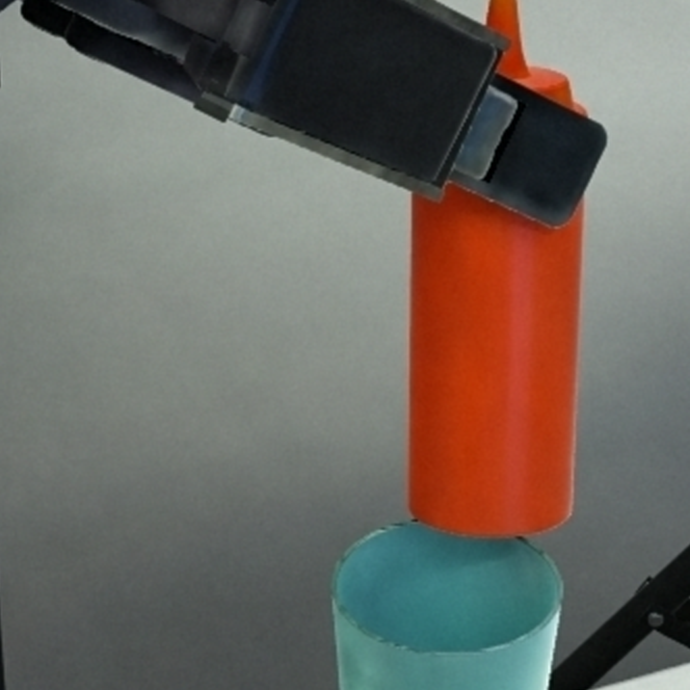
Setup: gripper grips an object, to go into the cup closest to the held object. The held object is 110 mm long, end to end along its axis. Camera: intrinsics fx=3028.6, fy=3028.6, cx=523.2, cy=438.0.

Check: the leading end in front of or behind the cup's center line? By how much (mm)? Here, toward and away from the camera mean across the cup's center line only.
16.7 mm behind
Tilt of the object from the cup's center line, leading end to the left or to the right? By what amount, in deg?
1° right
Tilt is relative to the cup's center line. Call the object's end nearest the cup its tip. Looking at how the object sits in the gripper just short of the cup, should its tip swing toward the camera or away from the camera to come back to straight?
Its tip should swing 15° away from the camera.
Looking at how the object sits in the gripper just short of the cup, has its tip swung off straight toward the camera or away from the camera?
Its tip has swung 15° toward the camera.
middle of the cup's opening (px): (447, 584)
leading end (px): (489, 510)
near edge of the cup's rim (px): (443, 651)
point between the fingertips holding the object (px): (537, 153)
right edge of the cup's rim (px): (558, 588)
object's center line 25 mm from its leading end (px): (492, 395)
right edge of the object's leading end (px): (572, 512)
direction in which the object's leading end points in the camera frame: [-0.03, 0.95, 0.31]
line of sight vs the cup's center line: 54°
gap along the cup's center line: 7.0 mm
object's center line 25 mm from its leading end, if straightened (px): (494, 409)
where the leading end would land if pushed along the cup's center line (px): (488, 538)
